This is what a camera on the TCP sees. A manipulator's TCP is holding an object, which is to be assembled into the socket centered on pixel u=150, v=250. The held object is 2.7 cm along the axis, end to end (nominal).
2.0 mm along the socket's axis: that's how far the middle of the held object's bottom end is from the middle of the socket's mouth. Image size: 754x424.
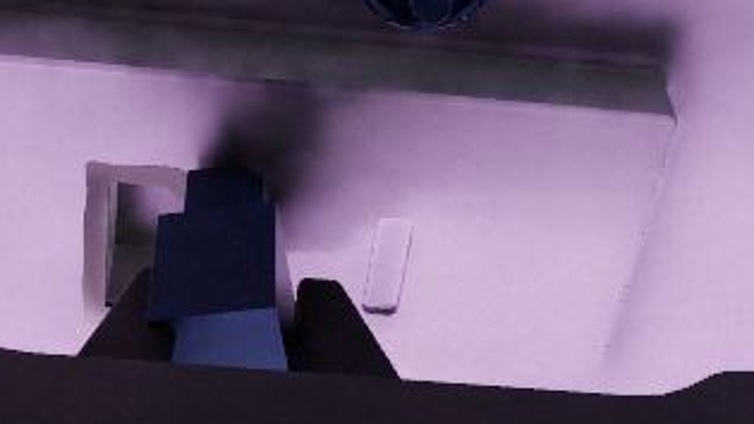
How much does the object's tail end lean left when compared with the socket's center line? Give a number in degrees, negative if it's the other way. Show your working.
Leading end at [236, 226]
20 mm back along its center line: [231, 349]
If it were straight, that would be at [228, 351]
The difference has a component of 2.6 px right
At about 10.07 px/mm, that's 2.6 / 10.07 = 0.3 mm
Its tail end leans asin(0.3 / 20) = 1° that way, so its leading end points left
Answer: -1

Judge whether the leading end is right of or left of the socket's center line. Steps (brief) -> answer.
Leading end at [236, 226], socket at [150, 250]
Gap along the axis ≈ 2.0 mm
Pushed straight in, it lands at [237, 215]
Its miss has a component of 83.2 px right
Scale that way ≈ 8.89 px/mm
Offset = 83.2 / 8.89 = 9.4 mm
Answer: right

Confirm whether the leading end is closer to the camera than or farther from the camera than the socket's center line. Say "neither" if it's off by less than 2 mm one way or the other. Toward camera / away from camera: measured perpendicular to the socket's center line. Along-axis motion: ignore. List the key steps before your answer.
Leading end at [236, 226], socket at [150, 250]
Gap along the axis ≈ 2.0 mm
Pushed straight in, it lands at [237, 215]
Its miss has a component of 43.5 px closer to the camera
Scale that way ≈ 6.95 px/mm
Offset = 43.5 / 6.95 = 6.3 mm
Answer: closer
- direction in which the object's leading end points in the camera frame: [0.02, -0.59, 0.81]
